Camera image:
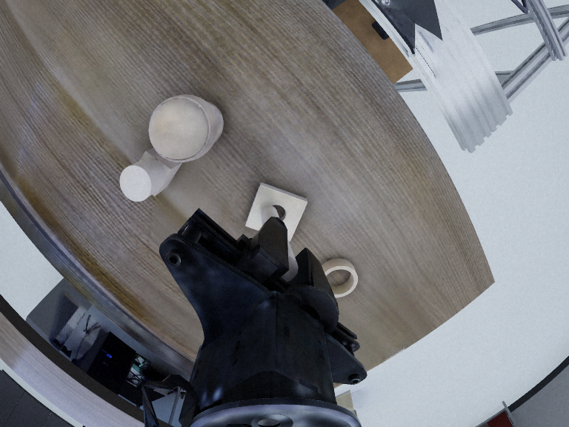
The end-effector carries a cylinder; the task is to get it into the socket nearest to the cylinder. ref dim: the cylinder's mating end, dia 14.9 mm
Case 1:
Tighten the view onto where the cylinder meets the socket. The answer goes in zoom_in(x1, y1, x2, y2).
zoom_in(220, 160, 320, 260)
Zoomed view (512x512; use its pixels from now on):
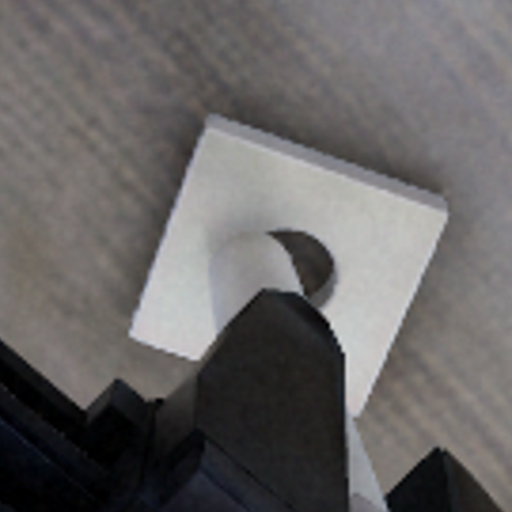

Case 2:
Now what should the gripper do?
Swing the cylinder's back end 6° left and 9° farther from the camera, pivoting on its leading end. Shift the cylinder 6.6 mm right and 1.4 mm farther from the camera. Then push it straight in.
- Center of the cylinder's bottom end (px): (250, 273)
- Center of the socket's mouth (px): (287, 276)
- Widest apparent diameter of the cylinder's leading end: 85 px
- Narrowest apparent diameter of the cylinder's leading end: 82 px
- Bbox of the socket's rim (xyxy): [239, 230, 335, 320]
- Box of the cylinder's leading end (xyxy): [208, 231, 292, 313]
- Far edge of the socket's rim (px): (283, 320)
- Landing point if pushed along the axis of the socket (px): (251, 265)
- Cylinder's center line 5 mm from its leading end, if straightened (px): (249, 283)
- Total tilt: 11°
